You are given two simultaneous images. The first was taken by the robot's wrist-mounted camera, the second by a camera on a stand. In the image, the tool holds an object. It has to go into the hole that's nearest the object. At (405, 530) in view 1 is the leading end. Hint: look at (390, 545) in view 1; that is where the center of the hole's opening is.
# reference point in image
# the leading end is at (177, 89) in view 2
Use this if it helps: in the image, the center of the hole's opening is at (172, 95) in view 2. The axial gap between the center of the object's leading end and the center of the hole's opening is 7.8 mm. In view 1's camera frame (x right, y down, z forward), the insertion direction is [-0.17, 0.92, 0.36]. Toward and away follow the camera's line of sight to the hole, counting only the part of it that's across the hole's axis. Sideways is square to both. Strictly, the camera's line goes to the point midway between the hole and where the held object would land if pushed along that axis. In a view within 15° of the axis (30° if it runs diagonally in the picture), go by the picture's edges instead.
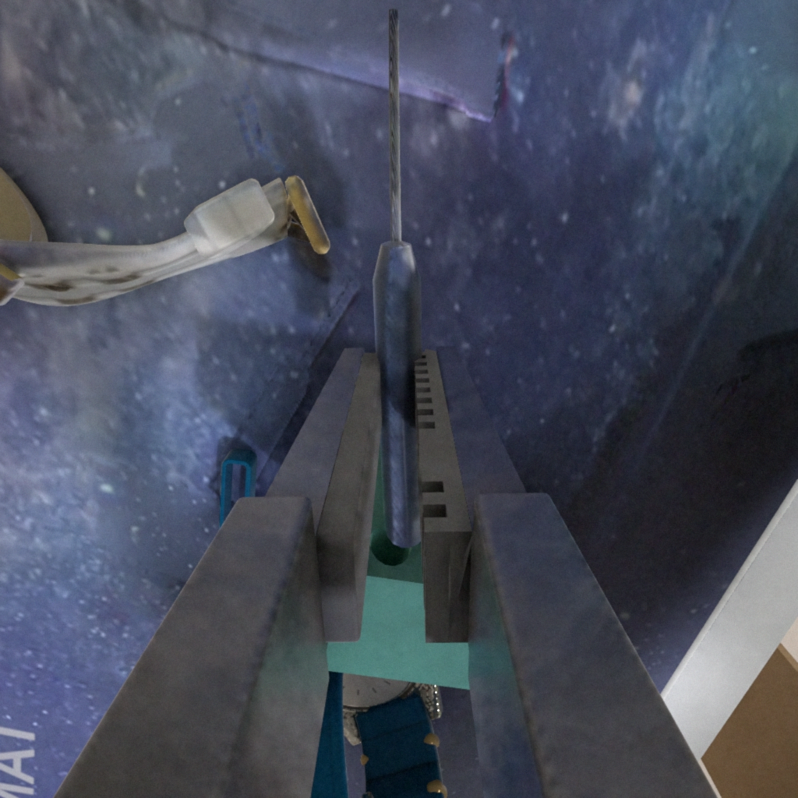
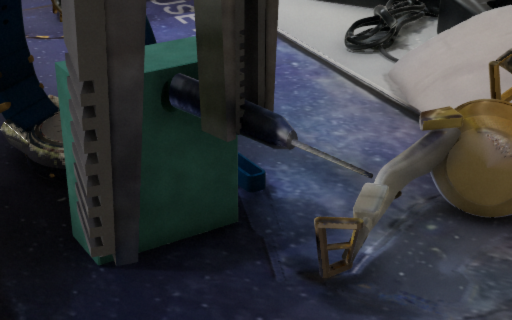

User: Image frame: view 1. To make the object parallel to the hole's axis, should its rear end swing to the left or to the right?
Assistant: Right

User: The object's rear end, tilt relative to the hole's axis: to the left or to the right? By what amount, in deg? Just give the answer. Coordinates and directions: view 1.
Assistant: Left, 11.4°

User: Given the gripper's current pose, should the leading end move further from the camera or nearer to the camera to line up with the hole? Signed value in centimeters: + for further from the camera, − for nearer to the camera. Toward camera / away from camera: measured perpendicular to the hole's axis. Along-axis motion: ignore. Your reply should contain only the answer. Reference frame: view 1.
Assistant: 0.5

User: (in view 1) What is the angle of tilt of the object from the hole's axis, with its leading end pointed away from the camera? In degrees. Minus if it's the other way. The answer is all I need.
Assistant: 1.6

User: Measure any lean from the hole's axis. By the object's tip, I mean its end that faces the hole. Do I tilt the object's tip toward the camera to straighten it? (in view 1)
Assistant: Yes.

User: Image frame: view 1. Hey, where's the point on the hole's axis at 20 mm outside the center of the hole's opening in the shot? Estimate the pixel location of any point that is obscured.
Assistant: (407, 462)

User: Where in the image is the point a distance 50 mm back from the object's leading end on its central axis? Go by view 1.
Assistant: (397, 272)

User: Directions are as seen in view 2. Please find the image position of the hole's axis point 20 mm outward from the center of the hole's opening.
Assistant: (199, 114)

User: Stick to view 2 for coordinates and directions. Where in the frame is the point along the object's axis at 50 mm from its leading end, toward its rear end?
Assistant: (281, 133)

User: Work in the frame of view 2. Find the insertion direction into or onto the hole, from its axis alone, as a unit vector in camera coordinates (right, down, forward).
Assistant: [-0.54, -0.38, 0.75]

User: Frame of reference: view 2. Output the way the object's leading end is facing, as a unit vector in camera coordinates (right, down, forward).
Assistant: [-0.70, -0.32, 0.64]

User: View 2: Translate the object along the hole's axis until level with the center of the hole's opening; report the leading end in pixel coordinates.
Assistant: (166, 82)

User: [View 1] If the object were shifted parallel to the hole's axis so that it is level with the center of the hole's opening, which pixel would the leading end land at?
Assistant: (399, 562)

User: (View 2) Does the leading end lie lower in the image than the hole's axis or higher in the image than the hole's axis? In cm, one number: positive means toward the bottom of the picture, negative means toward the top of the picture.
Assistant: -0.2

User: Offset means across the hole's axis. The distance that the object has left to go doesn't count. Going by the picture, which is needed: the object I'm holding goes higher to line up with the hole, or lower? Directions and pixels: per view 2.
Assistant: lower
